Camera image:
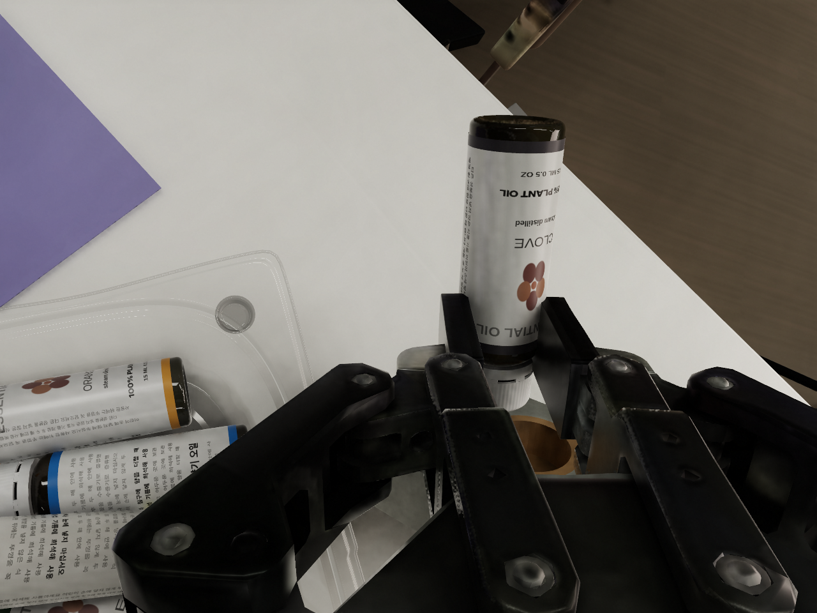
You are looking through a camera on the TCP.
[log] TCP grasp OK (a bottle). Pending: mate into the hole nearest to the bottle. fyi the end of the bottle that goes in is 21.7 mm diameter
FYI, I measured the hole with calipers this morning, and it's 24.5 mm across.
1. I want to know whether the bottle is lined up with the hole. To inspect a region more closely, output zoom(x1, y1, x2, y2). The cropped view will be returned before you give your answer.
zoom(260, 123, 750, 613)
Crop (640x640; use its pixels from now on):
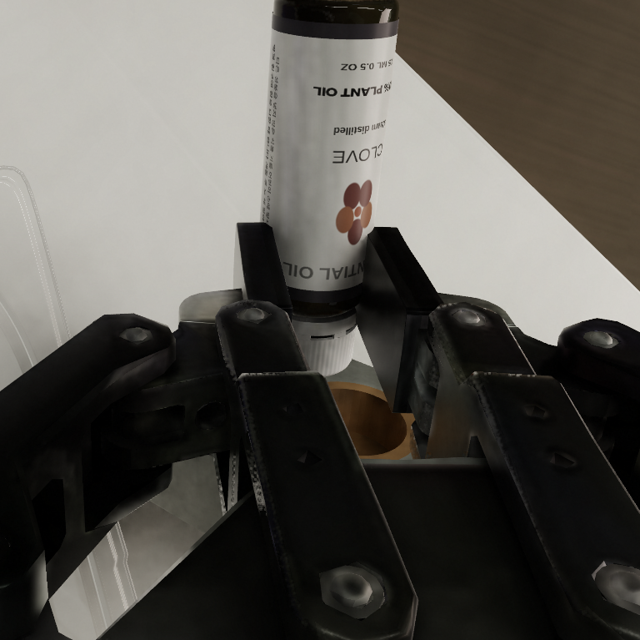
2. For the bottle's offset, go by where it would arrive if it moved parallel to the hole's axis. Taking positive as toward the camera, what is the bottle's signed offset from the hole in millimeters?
-6.4 mm
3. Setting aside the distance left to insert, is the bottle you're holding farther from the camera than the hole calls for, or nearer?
Farther
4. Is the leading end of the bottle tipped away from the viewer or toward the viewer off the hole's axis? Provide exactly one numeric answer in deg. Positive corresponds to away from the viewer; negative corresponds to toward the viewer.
0
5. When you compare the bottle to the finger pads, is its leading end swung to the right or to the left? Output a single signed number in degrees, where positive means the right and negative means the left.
0
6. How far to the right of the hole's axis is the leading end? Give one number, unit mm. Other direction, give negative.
-12.0
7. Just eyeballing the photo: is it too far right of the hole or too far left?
It's too far left.
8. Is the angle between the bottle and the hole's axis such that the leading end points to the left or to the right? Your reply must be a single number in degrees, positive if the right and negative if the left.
1
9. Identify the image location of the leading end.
(304, 353)
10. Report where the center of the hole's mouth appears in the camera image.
(350, 420)
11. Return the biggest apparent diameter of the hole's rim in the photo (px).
113 px
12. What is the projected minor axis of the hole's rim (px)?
64 px
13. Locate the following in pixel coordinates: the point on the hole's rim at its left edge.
(295, 411)
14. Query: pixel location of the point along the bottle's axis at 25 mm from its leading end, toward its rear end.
(313, 253)
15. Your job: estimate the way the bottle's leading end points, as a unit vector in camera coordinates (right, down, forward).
[-0.02, 0.92, 0.39]
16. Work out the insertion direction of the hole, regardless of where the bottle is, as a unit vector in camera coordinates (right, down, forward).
[-0.04, 0.92, 0.40]
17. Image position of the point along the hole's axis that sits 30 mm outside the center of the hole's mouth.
(367, 300)
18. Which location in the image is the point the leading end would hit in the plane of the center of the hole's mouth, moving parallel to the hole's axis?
(299, 395)
